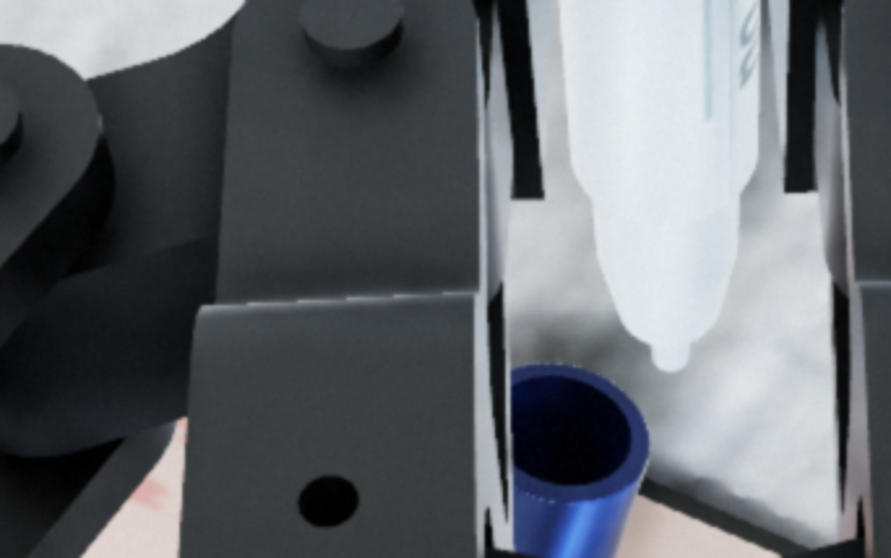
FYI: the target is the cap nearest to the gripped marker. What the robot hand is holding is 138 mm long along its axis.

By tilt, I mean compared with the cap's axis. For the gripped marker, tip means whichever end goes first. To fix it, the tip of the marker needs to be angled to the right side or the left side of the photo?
It needs to be angled to the left side.
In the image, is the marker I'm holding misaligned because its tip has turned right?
Yes
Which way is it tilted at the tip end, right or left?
right
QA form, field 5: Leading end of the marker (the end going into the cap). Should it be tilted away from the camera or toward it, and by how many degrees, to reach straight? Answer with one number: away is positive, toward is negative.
-11°
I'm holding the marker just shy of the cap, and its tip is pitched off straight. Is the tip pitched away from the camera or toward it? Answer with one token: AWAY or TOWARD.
AWAY
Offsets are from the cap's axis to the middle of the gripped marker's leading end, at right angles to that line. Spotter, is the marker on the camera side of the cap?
No
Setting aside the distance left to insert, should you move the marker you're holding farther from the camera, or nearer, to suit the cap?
Nearer
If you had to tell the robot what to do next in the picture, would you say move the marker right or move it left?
I'd say move it left.
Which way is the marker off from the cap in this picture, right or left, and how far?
Right, 6.8 mm
